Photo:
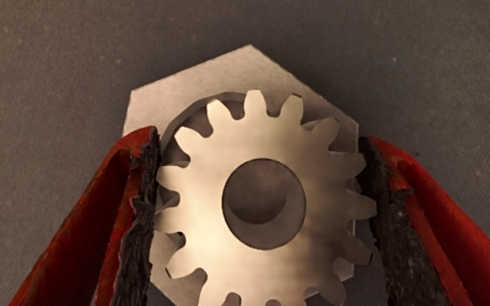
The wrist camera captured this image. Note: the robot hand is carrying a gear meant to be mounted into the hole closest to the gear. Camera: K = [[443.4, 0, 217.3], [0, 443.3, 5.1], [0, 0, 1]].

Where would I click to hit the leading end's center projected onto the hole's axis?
(234, 176)

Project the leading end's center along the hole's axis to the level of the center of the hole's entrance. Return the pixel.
(253, 188)

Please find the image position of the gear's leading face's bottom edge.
(258, 291)

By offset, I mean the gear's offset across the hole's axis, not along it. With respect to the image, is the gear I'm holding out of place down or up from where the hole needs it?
down

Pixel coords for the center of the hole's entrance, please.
(234, 176)

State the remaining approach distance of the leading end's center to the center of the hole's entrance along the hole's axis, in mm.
Unclear when looking along the axis: probably 5 to 18 mm. A look from the side would help.

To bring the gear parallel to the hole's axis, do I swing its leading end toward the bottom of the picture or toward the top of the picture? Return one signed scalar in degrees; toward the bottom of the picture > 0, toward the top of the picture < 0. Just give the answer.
3

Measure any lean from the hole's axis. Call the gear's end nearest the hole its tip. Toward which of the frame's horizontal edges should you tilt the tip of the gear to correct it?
Toward the bottom edge

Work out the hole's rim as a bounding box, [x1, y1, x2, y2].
[150, 91, 318, 272]

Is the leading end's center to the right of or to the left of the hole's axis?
Right

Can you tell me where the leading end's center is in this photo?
(255, 189)
